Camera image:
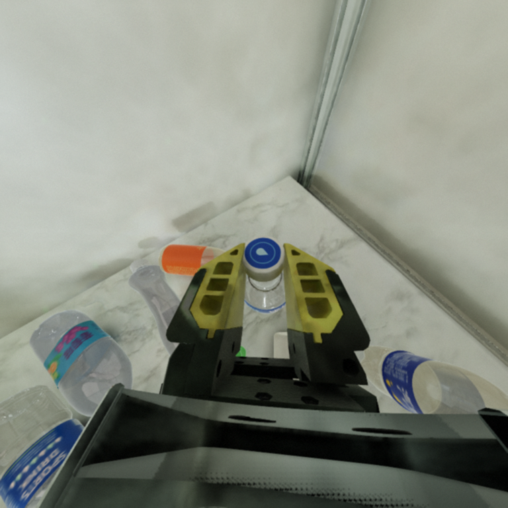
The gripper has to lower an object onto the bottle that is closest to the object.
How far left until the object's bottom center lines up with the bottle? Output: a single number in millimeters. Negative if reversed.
-0.4
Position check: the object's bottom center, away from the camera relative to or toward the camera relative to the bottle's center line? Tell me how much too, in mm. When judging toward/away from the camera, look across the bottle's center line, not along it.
2.7 mm away
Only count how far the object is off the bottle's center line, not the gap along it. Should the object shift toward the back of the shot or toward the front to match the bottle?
Toward the front
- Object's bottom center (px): (263, 262)
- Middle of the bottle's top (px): (264, 269)
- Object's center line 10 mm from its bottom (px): (262, 256)
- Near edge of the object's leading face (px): (264, 282)
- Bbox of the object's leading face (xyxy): [243, 245, 283, 282]
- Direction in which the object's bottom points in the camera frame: [0.09, 0.51, 0.86]
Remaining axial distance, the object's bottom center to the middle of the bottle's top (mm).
Can't tell exactly from this far: probably 4 to 17 mm. A closer look would settle it.
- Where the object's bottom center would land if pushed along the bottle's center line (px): (263, 266)
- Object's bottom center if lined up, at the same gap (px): (264, 266)
